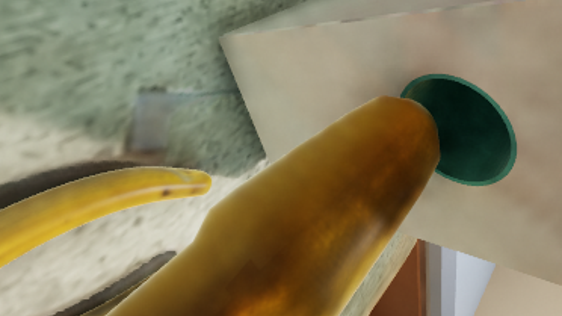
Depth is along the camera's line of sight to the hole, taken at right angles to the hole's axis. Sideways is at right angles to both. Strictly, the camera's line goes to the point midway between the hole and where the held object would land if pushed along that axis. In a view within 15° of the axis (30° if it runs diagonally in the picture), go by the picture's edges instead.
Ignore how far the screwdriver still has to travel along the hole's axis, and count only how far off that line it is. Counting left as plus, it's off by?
7.4 mm
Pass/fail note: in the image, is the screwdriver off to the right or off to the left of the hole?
Off to the left
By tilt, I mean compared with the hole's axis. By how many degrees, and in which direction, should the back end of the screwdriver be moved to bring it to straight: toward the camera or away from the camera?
13.2°, toward the camera
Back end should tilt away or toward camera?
toward
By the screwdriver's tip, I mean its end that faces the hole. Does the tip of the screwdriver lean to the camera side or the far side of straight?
It leans to the camera side, by 13.2°.
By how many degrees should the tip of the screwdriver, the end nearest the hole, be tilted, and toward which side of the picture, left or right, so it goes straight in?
1.6° to the left
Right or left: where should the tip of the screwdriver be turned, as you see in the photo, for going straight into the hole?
left
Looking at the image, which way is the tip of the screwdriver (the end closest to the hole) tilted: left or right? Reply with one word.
right
